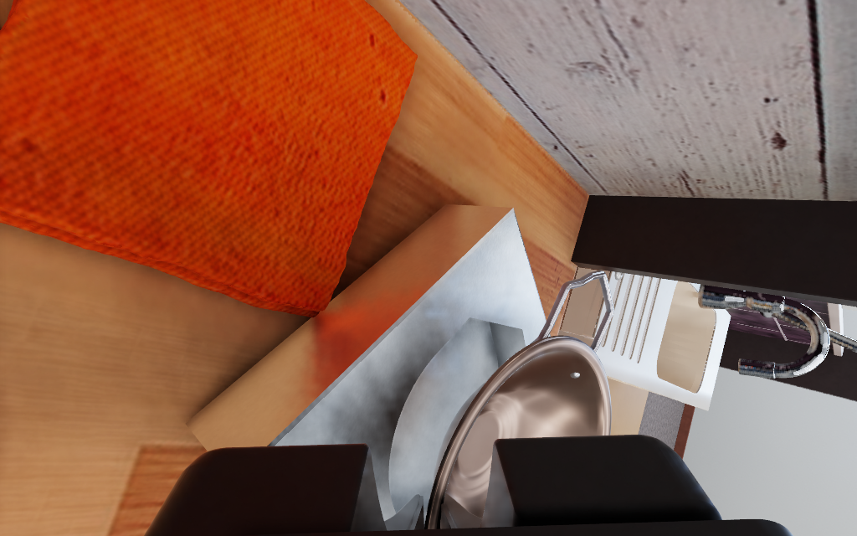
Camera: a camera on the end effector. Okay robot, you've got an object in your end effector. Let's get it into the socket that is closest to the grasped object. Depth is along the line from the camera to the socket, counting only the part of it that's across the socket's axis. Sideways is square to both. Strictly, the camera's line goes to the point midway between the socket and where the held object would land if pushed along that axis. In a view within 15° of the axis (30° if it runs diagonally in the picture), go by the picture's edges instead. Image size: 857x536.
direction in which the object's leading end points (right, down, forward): [-0.64, -0.12, 0.75]
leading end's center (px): [477, 443]
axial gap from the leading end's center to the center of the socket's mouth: 3.4 mm

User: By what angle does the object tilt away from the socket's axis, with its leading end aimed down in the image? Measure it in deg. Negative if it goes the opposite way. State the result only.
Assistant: -1
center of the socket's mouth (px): [471, 427]
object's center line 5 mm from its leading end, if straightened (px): [487, 448]

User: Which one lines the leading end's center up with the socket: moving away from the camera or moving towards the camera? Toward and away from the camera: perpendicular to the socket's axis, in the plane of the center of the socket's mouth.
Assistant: towards

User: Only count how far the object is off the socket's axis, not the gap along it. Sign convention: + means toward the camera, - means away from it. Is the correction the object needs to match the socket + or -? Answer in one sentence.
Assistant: The correction is +.

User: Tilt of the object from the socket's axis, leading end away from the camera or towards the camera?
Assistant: away
